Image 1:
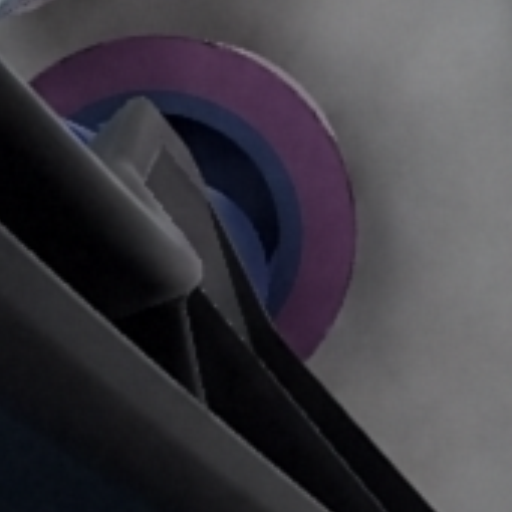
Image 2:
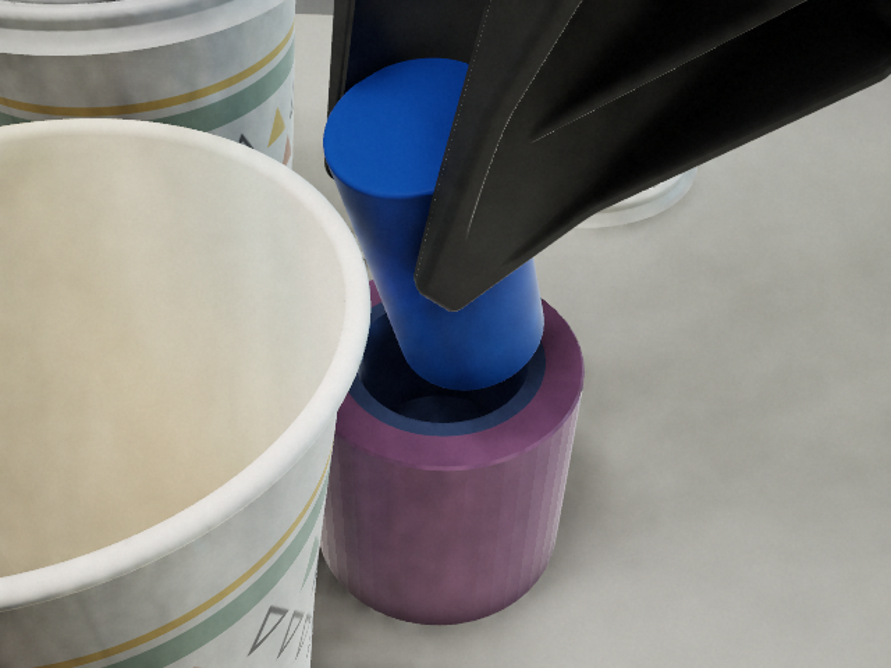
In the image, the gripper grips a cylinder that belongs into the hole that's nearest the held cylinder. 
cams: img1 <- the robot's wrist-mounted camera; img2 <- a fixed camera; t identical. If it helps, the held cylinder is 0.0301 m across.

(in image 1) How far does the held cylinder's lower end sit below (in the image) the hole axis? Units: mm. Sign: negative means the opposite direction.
6.0

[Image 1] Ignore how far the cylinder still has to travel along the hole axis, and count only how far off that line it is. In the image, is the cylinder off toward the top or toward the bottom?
Bottom

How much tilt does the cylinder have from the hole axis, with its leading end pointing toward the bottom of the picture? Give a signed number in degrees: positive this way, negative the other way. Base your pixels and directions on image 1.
13.0

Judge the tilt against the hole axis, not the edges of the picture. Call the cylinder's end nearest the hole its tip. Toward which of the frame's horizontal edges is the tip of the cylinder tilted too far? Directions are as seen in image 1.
Toward the bottom edge
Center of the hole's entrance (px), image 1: [154, 234]
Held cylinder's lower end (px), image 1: [164, 281]
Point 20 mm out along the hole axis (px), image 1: [136, 254]
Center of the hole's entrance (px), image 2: [442, 356]
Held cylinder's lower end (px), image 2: [471, 327]
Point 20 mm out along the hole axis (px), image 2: [445, 283]
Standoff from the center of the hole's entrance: 5.6 mm
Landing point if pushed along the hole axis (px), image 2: [470, 347]
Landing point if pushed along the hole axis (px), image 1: [169, 275]

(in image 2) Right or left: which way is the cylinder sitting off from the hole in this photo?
right

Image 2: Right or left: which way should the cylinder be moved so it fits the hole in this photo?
left
